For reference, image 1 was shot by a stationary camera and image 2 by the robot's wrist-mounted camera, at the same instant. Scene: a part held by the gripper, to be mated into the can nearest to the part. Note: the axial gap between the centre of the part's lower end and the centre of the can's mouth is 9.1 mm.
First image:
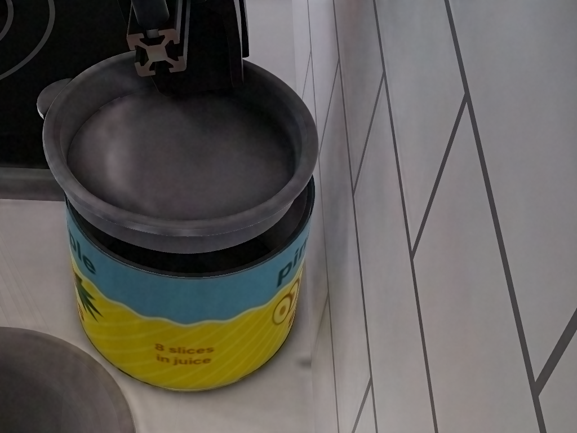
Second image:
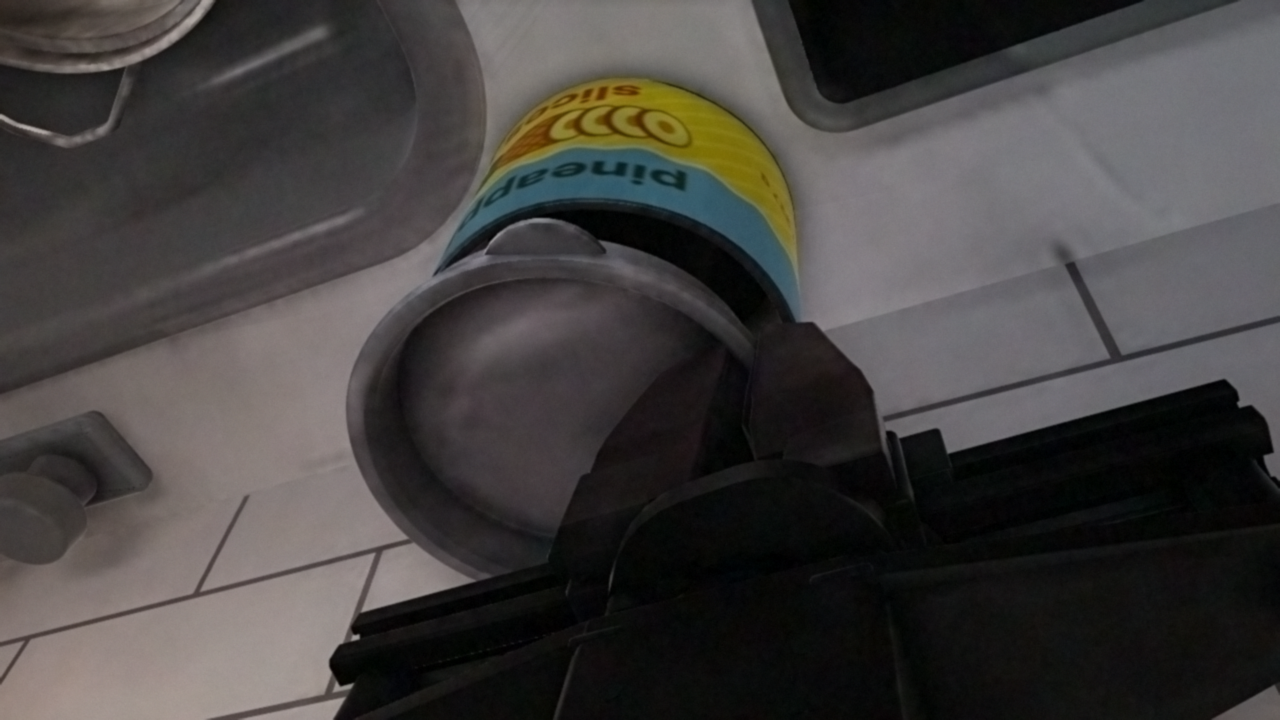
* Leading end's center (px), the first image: (181, 165)
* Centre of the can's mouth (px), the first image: (191, 182)
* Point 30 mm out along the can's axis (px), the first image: (193, 95)
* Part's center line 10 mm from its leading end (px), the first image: (182, 136)
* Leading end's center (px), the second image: (575, 403)
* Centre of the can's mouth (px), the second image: (606, 375)
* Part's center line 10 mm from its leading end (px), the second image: (568, 444)
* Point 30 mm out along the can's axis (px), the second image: (580, 502)
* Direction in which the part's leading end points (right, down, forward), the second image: [0.06, -0.58, 0.81]
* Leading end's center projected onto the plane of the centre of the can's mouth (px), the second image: (583, 369)
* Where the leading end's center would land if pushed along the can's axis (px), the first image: (181, 190)

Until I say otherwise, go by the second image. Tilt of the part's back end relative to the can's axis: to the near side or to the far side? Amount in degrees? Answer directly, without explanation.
0 deg

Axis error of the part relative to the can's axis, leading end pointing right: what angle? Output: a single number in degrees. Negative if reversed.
-2

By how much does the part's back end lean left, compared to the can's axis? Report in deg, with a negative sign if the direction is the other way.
-2

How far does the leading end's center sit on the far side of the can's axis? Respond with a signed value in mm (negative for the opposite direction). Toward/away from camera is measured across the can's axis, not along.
-0.4

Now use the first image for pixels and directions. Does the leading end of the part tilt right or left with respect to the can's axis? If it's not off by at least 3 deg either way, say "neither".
neither

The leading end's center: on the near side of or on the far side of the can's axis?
Near side
